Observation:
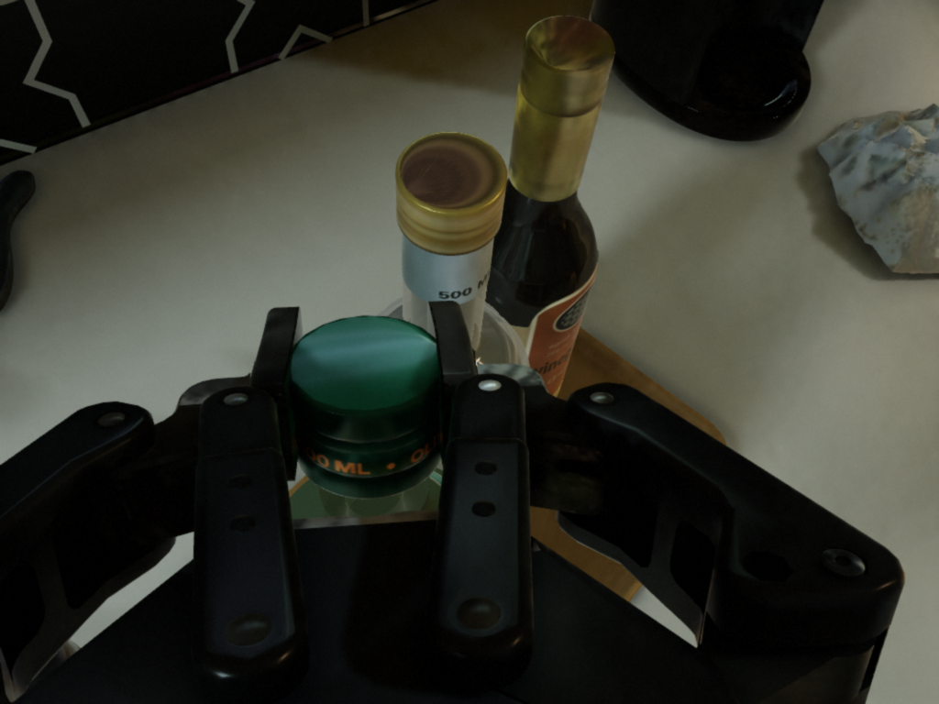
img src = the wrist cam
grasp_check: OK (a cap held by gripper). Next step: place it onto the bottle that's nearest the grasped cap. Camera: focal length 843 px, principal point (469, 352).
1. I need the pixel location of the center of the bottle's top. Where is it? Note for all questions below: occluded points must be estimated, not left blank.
(374, 481)
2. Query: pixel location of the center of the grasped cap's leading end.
(370, 446)
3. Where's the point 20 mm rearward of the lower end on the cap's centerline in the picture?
(367, 372)
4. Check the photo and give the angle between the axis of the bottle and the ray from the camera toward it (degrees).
23°
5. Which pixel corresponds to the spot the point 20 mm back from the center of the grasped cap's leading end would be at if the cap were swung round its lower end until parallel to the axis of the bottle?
(366, 401)
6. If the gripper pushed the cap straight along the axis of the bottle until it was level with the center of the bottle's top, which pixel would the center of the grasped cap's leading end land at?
(373, 481)
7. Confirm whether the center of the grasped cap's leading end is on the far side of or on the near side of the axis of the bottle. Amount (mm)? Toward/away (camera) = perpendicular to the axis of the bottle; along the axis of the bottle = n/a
near side, 0.1 mm
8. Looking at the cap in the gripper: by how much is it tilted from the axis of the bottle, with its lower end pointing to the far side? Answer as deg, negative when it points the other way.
-21
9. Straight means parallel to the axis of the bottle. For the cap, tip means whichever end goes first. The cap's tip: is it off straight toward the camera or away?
Toward, by 21°.
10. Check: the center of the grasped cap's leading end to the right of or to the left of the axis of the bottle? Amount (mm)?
left, 0.1 mm
